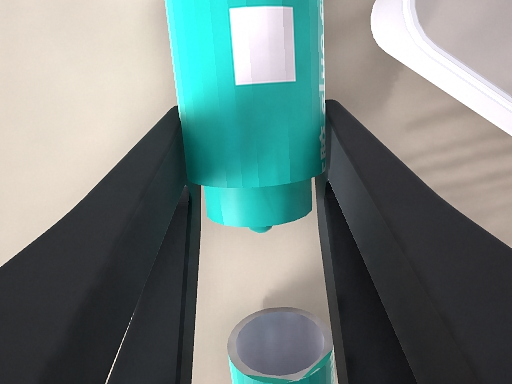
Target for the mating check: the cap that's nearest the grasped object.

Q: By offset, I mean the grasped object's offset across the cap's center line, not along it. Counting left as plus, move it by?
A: -1.7 mm
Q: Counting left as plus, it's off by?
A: 1.7 mm
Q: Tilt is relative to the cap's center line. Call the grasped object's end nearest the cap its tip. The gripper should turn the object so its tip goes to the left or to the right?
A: So the tip goes to the right.
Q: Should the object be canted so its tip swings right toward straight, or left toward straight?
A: Right
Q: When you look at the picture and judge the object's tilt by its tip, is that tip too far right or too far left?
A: The tip is too far left.
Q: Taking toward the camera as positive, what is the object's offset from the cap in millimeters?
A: 7.3 mm
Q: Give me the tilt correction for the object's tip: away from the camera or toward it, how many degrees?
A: Away from the camera, 2.6°
